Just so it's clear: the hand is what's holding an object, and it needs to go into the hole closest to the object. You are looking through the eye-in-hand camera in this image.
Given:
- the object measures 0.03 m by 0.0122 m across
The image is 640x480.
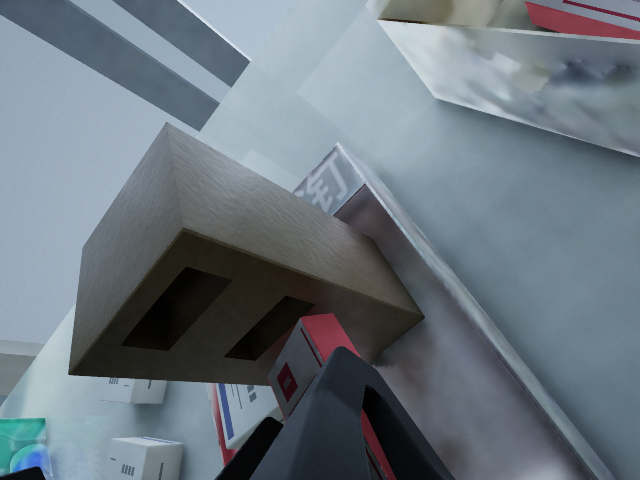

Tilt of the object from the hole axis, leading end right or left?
left
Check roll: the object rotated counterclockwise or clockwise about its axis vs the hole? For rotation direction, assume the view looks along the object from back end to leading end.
counterclockwise
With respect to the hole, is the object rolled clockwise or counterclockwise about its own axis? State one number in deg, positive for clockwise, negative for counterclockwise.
-18
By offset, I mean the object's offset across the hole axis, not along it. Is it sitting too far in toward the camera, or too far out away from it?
Too far out away from it
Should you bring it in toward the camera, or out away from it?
In toward the camera
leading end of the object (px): [298, 345]
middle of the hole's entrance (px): [269, 330]
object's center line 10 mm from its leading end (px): [312, 372]
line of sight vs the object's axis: 63°
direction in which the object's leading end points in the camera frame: [-0.45, -0.63, 0.63]
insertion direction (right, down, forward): [-0.35, -0.67, 0.65]
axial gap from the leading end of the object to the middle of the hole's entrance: 4 mm
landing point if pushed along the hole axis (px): [294, 334]
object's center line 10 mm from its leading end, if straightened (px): [309, 374]
